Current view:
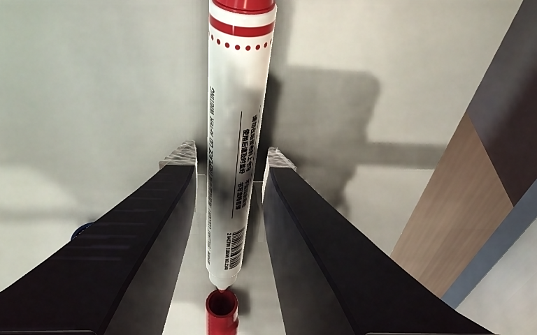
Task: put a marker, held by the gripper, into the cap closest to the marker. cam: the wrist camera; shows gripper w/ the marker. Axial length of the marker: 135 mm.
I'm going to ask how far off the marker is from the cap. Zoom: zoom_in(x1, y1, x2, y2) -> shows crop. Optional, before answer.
zoom_in(160, 235, 260, 335)
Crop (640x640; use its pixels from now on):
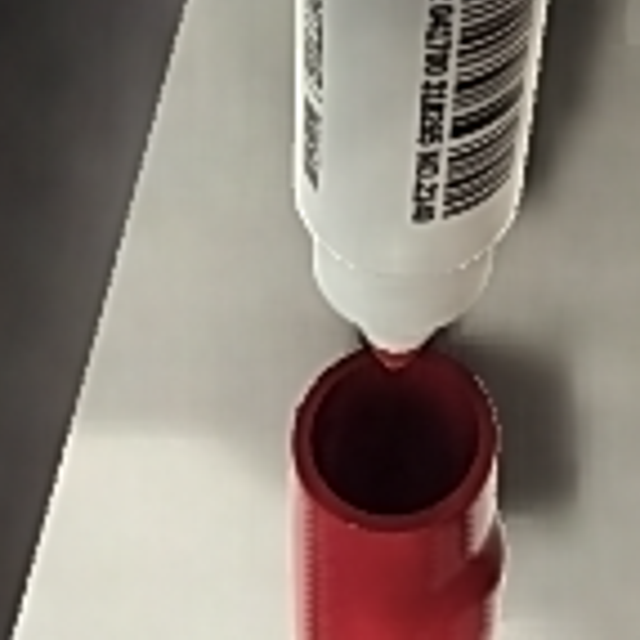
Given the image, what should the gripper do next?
Move the marker 2.2 mm to the near side. Then guide it straight in.
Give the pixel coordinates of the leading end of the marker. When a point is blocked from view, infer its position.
(394, 360)
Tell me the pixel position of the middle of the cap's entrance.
(395, 434)
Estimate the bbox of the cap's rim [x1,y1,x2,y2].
[310, 358, 479, 515]
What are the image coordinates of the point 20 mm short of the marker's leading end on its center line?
(406, 209)
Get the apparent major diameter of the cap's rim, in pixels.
170
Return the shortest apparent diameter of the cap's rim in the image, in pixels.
157
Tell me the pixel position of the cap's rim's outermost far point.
(399, 357)
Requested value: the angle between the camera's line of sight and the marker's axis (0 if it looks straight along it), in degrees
28
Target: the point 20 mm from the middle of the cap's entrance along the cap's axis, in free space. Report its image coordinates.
(402, 288)
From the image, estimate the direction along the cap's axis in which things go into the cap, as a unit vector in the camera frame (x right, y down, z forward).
[-0.11, 0.73, 0.68]
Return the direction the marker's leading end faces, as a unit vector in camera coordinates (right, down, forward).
[-0.12, 0.72, 0.68]
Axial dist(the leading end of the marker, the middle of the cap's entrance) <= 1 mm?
no
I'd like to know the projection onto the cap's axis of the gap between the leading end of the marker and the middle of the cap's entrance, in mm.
6.6
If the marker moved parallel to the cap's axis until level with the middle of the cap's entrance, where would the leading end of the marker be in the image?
(392, 406)
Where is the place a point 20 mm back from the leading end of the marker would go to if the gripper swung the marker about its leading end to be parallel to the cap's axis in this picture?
(402, 205)
